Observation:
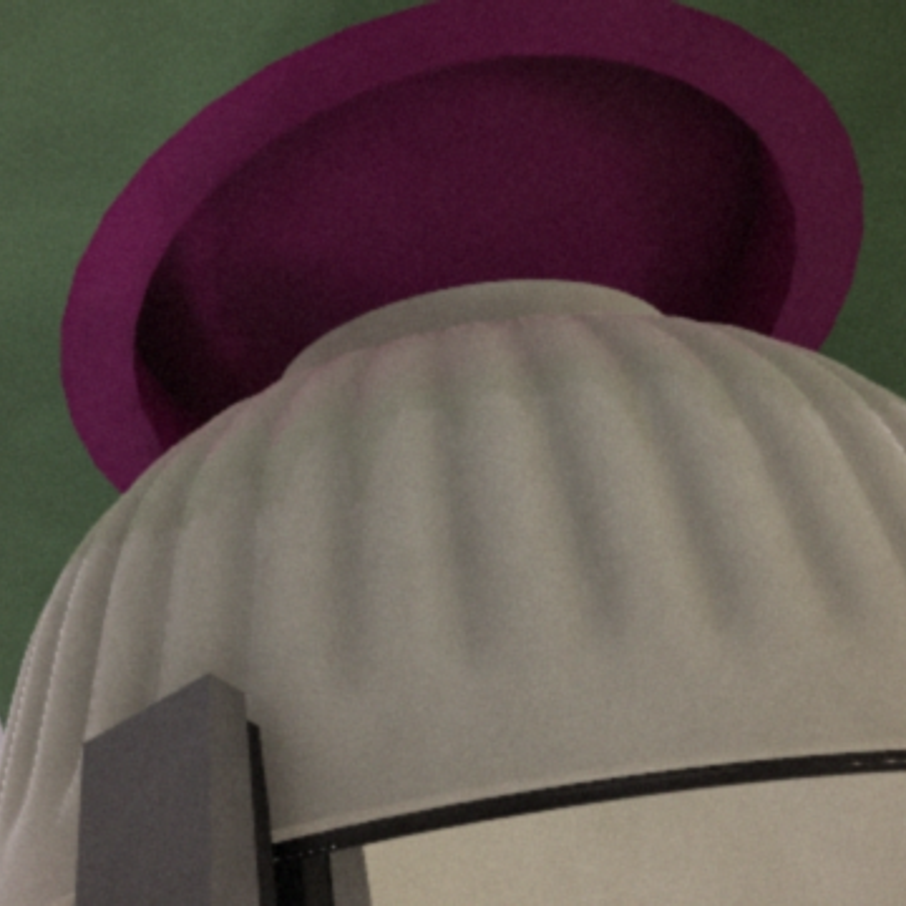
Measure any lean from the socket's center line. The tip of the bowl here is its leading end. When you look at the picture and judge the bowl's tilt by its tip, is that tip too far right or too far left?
The tip is too far right.
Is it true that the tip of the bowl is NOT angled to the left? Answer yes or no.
yes
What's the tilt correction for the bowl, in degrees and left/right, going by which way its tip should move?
7.6° left
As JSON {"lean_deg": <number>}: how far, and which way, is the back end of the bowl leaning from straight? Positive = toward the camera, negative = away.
{"lean_deg": -14.4}
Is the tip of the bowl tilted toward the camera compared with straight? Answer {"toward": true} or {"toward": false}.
{"toward": true}
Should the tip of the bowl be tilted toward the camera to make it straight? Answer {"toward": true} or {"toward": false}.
{"toward": false}
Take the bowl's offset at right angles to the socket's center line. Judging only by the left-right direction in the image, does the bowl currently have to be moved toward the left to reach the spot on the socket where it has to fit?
No
